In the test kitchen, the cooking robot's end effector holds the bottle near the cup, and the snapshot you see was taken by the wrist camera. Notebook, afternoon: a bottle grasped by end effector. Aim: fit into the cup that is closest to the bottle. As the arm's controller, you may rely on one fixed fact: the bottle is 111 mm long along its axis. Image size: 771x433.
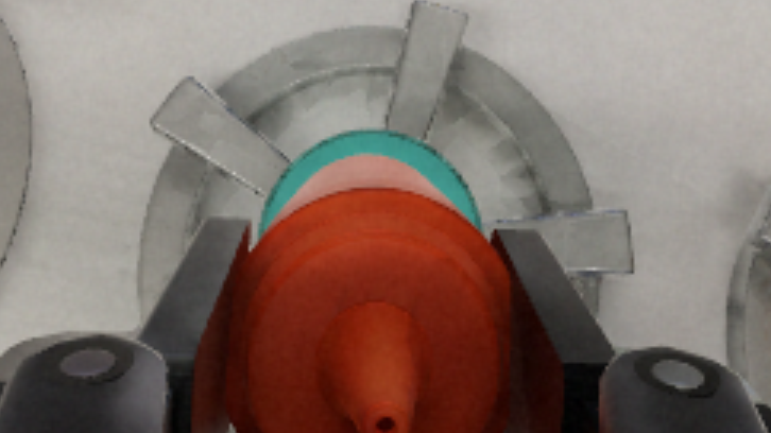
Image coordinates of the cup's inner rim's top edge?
(372, 132)
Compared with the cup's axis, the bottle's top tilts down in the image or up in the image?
Down
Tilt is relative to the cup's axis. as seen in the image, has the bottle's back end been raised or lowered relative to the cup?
it's been lowered.
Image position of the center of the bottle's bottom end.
(367, 240)
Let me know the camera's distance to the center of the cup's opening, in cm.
19.7 cm
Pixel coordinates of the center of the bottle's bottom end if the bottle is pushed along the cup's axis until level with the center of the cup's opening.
(367, 240)
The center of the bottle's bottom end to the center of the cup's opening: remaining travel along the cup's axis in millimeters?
Unclear when looking along the axis: probably 0 to 20 mm. A look from the side would help.
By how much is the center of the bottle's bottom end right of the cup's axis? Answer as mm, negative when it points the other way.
-0.7
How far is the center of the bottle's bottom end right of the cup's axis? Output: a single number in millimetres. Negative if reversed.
-0.7
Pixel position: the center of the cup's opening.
(371, 242)
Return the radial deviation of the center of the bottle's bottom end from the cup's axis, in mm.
0.8
